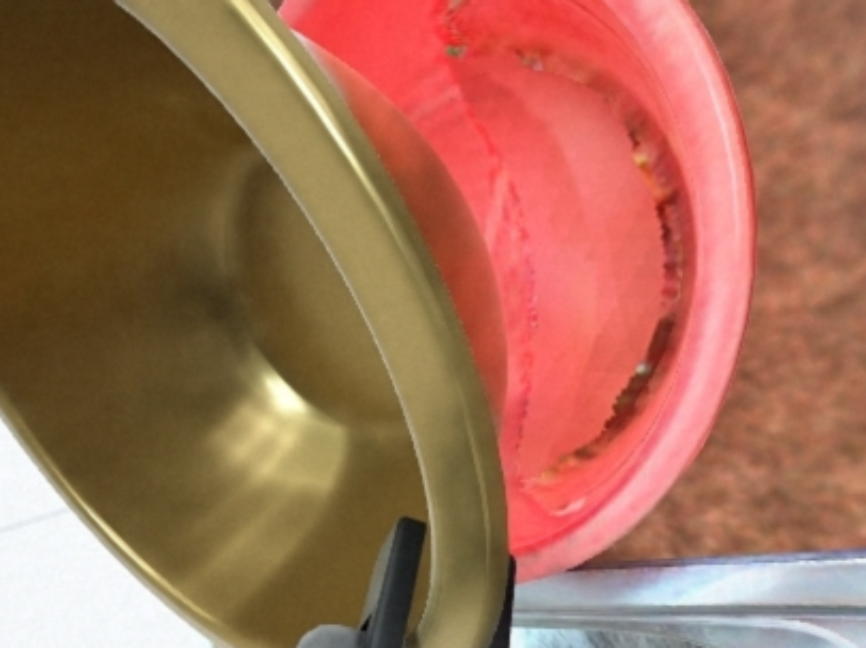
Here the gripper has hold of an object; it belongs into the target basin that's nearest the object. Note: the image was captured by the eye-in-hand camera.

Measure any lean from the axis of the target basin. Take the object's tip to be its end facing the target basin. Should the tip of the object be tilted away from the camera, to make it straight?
No
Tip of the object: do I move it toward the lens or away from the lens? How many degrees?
Toward the lens, 5°
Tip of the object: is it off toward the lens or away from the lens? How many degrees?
Away from the lens, 5°
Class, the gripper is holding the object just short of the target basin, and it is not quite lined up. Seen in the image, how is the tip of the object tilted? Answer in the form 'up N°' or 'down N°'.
up 16°
